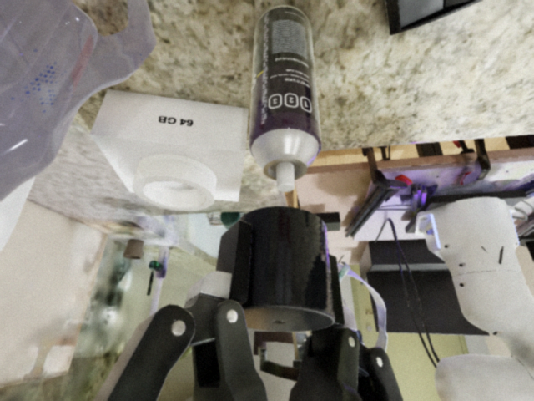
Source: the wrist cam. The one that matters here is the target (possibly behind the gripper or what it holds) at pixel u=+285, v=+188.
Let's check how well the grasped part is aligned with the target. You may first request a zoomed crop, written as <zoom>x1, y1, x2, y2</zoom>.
<zoom>160, 130, 360, 330</zoom>
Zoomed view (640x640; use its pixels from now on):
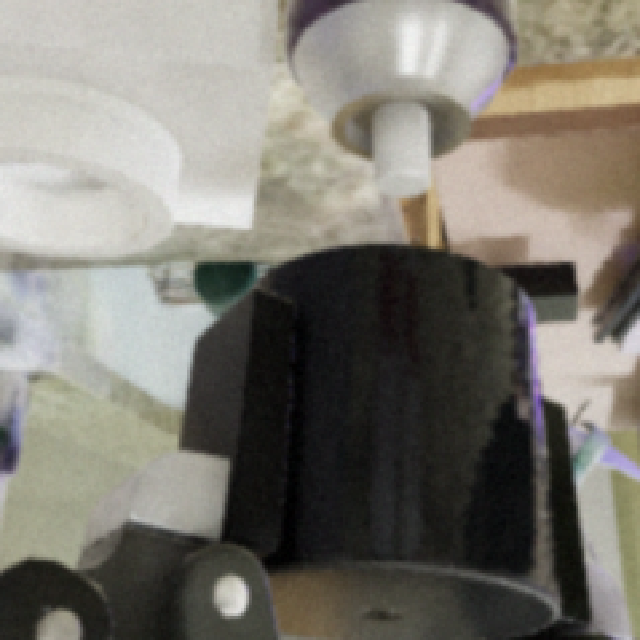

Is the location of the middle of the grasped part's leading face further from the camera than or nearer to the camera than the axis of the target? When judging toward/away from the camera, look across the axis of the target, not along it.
Nearer

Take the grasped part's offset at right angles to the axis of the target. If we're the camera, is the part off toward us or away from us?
toward us

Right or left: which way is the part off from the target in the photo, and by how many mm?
Left, 3.2 mm

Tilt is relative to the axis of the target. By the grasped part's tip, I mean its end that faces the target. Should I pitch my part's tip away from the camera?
No.

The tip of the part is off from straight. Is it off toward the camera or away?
away
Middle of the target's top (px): [401, 187]
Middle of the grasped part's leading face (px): [386, 326]
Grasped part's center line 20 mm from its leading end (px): [384, 432]
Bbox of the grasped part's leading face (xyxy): [240, 243, 534, 389]
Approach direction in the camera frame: [0.02, -0.90, 0.43]
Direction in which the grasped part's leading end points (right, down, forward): [0.05, -0.81, 0.59]

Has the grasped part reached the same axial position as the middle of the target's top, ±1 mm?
No
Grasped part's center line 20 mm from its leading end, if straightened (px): [386, 439]
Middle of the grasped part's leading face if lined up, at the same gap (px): [403, 342]
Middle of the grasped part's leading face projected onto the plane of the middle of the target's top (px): [385, 164]
